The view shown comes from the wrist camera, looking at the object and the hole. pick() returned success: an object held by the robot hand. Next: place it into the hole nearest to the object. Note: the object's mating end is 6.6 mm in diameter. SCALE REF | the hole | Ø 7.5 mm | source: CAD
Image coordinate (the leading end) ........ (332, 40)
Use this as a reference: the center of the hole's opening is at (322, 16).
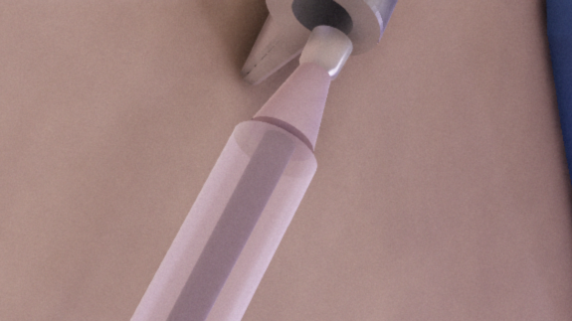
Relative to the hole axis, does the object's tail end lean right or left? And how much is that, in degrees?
2° left

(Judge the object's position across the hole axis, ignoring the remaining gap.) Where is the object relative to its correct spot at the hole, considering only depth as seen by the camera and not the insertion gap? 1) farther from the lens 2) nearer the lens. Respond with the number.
1

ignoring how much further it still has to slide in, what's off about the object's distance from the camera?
it's too far

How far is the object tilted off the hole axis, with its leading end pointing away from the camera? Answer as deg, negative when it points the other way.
1

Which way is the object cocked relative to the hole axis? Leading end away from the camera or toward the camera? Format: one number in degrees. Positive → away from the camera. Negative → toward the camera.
1

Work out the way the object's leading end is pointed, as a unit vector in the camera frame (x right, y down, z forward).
[0.43, -0.83, 0.35]

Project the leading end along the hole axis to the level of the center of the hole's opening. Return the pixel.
(335, 33)

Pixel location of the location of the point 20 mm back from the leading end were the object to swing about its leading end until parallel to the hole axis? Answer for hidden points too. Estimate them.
(266, 183)
